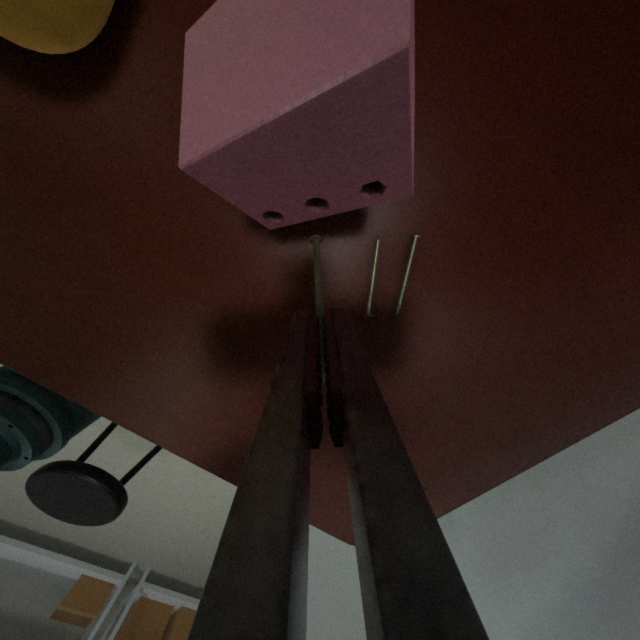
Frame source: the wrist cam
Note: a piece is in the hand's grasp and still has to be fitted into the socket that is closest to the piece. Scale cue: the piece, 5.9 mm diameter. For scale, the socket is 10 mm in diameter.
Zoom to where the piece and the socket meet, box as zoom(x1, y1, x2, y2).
zoom(250, 170, 390, 310)
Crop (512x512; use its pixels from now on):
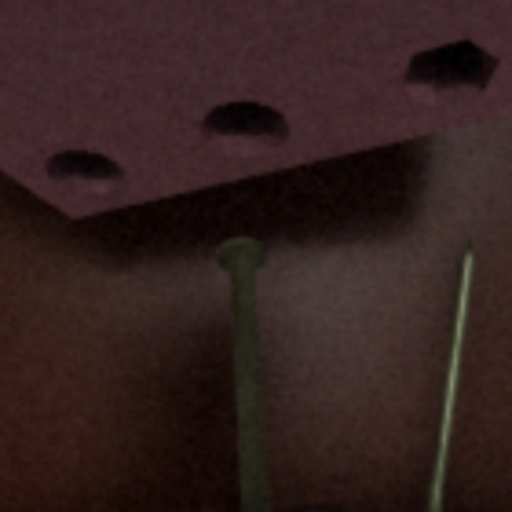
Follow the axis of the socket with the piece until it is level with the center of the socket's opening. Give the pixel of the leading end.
(244, 150)
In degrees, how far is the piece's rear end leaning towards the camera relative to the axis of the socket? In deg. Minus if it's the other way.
10
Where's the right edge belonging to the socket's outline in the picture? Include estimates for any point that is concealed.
(290, 132)
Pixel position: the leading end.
(241, 252)
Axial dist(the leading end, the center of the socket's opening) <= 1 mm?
no
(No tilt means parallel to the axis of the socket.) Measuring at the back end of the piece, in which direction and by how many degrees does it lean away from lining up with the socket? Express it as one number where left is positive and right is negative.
-4°
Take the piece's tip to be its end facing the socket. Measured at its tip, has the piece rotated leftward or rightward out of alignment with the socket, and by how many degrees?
Leftward, 4°
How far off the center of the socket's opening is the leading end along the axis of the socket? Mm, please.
12 mm
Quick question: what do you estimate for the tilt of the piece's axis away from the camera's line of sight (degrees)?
56 degrees
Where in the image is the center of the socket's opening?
(245, 130)
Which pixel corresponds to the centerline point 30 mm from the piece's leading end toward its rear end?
(255, 495)
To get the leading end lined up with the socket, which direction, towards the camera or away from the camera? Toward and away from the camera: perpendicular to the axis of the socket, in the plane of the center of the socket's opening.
towards
